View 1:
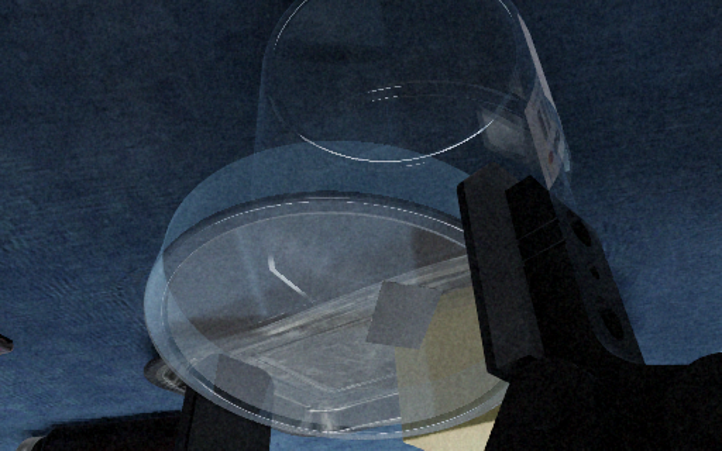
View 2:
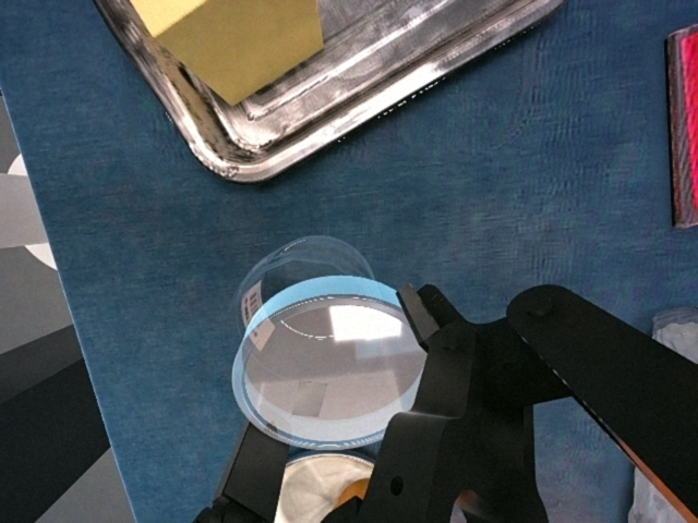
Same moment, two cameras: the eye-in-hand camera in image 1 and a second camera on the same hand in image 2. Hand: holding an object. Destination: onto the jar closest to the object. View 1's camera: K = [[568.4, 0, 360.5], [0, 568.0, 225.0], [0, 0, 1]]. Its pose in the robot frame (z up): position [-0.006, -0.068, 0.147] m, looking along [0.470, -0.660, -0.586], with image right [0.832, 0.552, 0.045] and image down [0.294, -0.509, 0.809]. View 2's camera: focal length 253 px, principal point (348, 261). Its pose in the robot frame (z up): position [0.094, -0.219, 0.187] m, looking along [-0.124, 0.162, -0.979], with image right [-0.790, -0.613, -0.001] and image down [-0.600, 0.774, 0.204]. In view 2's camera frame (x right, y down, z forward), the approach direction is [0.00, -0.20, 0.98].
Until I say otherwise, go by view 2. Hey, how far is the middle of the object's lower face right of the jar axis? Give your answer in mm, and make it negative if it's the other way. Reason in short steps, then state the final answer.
Leading end at (337, 358), jar at (305, 330)
Gap along the axis ≈ 14.7 mm
Pushed straight on, it lands at (339, 341)
Its miss has a component of 34.8 px right
Scale that way ≈ 1.96 px/mm
Offset = 34.8 / 1.96 = 17.8 mm
So: 17.8
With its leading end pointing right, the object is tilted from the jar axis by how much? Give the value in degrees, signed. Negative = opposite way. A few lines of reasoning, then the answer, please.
Leading end at (337, 358)
10 mm back along its center line: (338, 375)
If it were straight, that would be at (336, 371)
The difference has a component of 2.9 px right
At about 2.39 px/mm, that's 2.9 / 2.39 = 1.2 mm
Its tail end leans asin(1.2 / 10) = 7° that way, so its leading end points left
So: -7
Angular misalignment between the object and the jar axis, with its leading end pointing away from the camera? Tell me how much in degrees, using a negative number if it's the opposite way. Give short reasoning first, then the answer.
If it were straight, the object would be seen about 33° from end-on
It's seen about 44° from end-on
Its tail end leans 44 - 33 = 11° away from the camera, so its leading end points towards the camera
So: -11
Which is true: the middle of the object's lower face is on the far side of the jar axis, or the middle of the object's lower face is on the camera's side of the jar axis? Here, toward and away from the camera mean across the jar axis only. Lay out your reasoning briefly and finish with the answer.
View 2: leading end at (337, 358), jar at (305, 330)
View 1: leading end at (348, 292), jar at (415, 247)
Let g be the gap along the axis, d the offset away from view 2's camera, and s the offset to the right in view 2
s ≈ 17.7 mm
In view 2 it looks 6.8 mm out along the axis: 0.48 g + 0.87 d - 0.12 s = 6.8
In view 1 it looks 8.5 mm out along the axis: 0.84 g - 0.53 d - 0.15 s = 8.5
Solving: g = 14.7 mm, d = 2.2 mm
So: Far side
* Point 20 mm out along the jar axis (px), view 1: (424, 319)
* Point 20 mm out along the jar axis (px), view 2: (297, 352)
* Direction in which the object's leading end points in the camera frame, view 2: [-0.08, -0.39, 0.92]
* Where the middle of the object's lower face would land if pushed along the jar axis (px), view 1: (346, 239)
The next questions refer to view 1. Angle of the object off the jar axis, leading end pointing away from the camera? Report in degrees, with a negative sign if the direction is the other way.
11
